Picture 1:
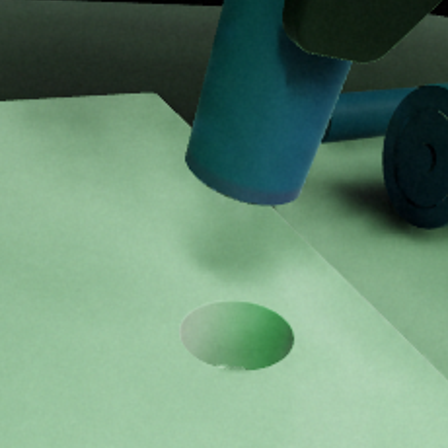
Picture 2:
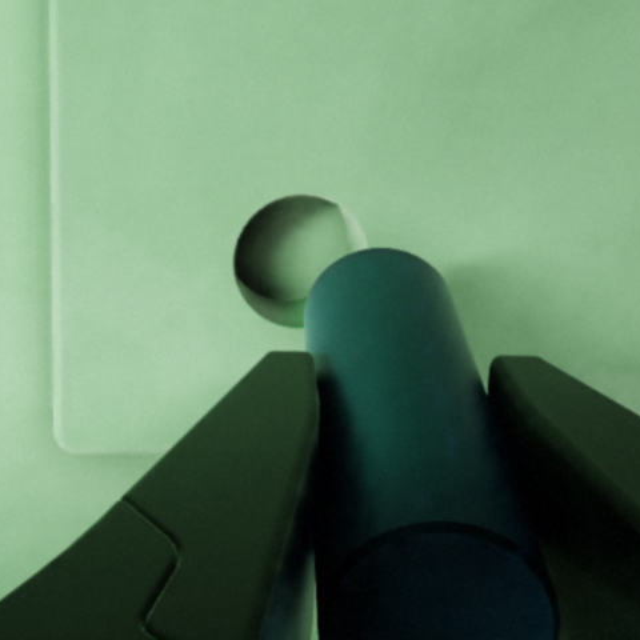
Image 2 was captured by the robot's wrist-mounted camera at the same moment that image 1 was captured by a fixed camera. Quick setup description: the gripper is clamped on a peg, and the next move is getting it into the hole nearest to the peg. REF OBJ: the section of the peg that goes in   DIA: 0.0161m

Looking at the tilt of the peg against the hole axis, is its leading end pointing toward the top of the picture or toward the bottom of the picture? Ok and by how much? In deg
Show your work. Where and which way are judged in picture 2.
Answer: Leading end at (379, 316)
30 mm back along its center line: (409, 472)
If it were straight, that would be at (456, 410)
The difference has a component of 63.6 px toward the bottom of the picture
At about 11.84 px/mm, that's 63.6 / 11.84 = 5.4 mm
Its tail end leans asin(5.4 / 30) = 10° that way, so its leading end points toward the top of the picture
Answer: Up, 10°

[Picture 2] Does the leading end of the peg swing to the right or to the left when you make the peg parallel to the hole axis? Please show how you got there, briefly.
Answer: Leading end at (379, 316)
30 mm back along its center line: (409, 472)
If it were straight, that would be at (456, 410)
The difference has a component of 44.3 px to the left
At about 12.0 px/mm, that's 44.3 / 12.0 = 3.7 mm
Its tail end leans asin(3.7 / 30) = 7° that way, so its leading end points to the right
Answer: Left

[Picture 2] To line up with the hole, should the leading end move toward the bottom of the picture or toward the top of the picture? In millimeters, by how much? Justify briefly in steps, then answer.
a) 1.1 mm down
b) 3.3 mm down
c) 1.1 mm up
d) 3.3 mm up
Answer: Leading end at (379, 316), hole at (301, 261)
Gap along the axis ≈ 22.4 mm
Pushed straight in, it lands at (341, 270)
Its miss has a component of 9.0 px toward the bottom of the picture
Scale that way ≈ 7.84 px/mm
Offset = 9.0 / 7.84 = 1.1 mm
Answer: c
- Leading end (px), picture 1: (242, 175)
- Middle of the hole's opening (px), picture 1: (237, 332)
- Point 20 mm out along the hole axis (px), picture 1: (248, 209)
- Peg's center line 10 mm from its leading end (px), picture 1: (266, 102)
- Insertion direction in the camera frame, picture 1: [-0.05, 0.79, 0.61]
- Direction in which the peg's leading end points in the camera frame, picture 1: [-0.26, 0.74, 0.62]
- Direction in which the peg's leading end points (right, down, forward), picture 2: [0.04, -0.28, 0.96]
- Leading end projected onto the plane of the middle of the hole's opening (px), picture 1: (230, 312)

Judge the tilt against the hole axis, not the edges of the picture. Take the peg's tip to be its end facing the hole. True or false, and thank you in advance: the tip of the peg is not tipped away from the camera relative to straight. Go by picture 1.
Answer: False
